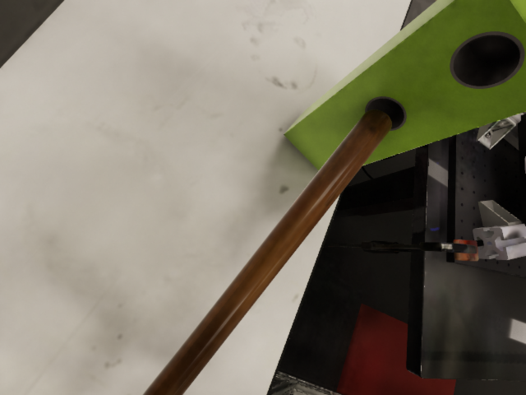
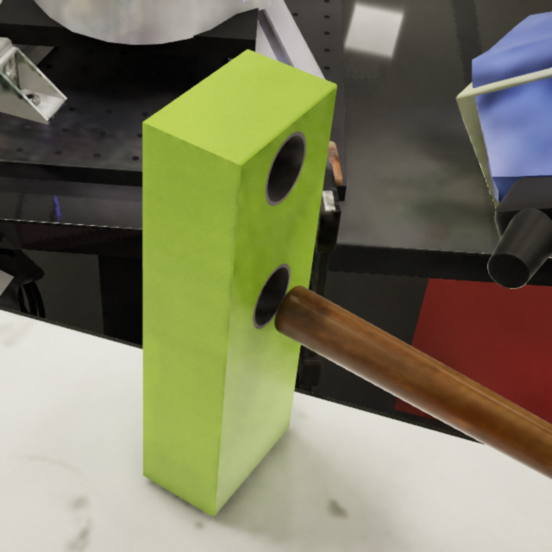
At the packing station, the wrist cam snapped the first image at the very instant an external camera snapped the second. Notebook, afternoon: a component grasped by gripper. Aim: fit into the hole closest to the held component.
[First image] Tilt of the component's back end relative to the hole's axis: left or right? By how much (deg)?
left, 2 deg
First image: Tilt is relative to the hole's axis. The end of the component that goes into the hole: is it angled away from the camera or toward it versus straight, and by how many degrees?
Toward the camera, 3°
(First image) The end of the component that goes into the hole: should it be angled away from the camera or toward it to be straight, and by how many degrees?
Away from the camera, 3°
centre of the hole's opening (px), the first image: (384, 114)
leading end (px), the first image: (378, 119)
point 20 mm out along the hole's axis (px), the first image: (367, 138)
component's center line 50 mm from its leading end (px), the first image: (325, 186)
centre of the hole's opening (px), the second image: (272, 296)
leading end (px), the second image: (284, 305)
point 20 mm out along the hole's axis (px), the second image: (326, 322)
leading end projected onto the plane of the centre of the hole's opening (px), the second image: (270, 298)
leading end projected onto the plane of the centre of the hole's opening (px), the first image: (383, 113)
